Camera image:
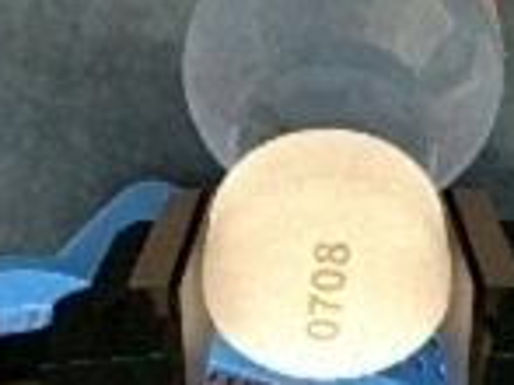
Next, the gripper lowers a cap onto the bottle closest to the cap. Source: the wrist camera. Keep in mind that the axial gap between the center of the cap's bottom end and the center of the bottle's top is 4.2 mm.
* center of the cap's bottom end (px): (326, 225)
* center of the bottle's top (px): (328, 185)
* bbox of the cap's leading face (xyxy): [211, 125, 441, 313]
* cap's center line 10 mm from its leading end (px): (327, 265)
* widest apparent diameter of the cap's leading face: 230 px
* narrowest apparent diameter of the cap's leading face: 188 px
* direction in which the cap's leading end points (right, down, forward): [-0.01, -0.53, 0.85]
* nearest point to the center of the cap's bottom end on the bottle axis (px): (326, 201)
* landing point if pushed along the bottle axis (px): (328, 209)

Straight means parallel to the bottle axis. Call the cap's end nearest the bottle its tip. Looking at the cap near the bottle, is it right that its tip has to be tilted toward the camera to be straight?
Yes

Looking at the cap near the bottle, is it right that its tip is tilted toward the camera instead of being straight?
No

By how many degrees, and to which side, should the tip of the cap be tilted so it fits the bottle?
4.2° to the right

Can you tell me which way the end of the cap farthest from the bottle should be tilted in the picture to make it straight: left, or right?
Left

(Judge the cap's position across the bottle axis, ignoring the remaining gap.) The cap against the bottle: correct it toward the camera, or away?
toward the camera
